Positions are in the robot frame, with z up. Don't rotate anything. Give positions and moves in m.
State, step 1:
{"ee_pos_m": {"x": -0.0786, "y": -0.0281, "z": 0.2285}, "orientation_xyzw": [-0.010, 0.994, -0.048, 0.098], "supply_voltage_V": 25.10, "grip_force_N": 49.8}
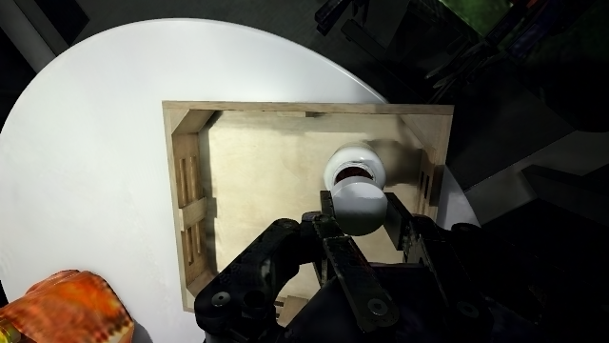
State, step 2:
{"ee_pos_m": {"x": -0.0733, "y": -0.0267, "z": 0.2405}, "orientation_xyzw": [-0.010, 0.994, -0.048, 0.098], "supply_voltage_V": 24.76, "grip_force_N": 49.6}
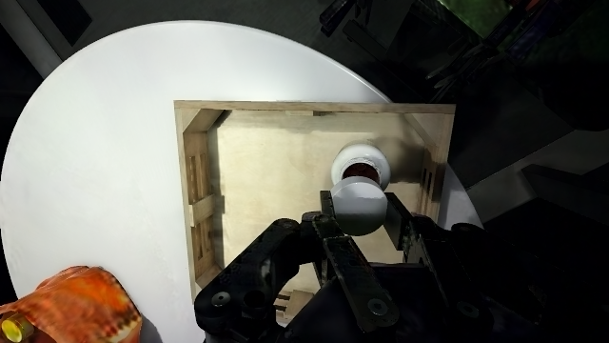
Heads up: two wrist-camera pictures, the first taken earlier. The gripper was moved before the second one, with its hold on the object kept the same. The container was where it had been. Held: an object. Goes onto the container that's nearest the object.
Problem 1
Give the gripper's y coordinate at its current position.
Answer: -0.0267 m

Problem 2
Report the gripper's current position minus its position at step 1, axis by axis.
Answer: {"x": 0.0053, "y": 0.0014, "z": 0.0120}

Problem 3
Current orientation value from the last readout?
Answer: [-0.010, 0.994, -0.048, 0.098]

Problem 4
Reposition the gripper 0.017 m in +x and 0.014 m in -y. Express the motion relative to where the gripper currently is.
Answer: {"x": 0.0170, "y": -0.0140, "z": 0.0000}
